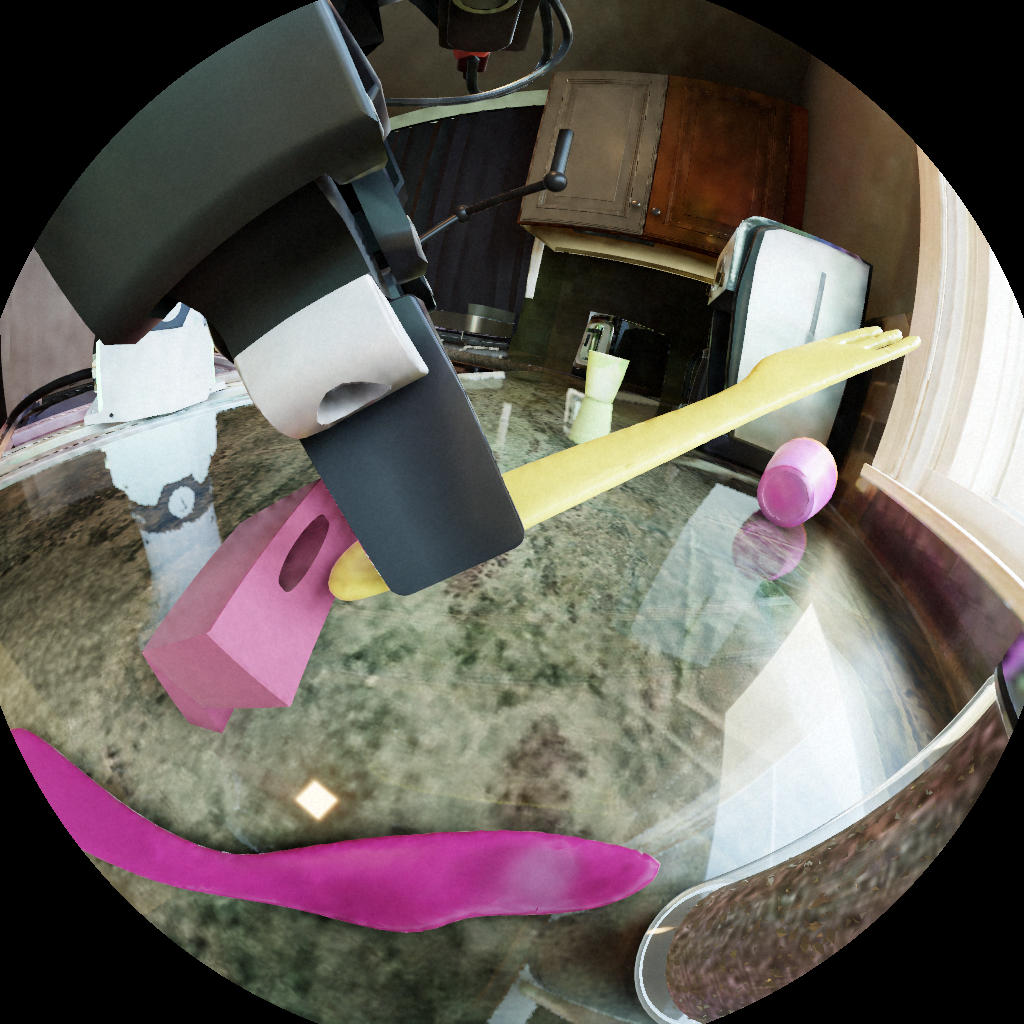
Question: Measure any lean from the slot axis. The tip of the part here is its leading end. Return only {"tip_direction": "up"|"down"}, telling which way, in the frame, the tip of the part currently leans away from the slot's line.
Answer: {"tip_direction": "down"}

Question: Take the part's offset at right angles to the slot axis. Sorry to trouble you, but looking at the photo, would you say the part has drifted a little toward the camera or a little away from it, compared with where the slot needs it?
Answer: away

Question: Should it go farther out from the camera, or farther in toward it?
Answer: Farther in toward the camera, 2.0 mm.

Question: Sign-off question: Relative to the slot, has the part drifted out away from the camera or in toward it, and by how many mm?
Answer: Out away from the camera, 2.0 mm

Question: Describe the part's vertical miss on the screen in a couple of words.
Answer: Too far down

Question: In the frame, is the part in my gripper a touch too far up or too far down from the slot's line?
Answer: down

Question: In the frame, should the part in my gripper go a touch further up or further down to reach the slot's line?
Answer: up

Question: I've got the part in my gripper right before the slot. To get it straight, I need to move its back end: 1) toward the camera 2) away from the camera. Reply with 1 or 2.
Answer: 1
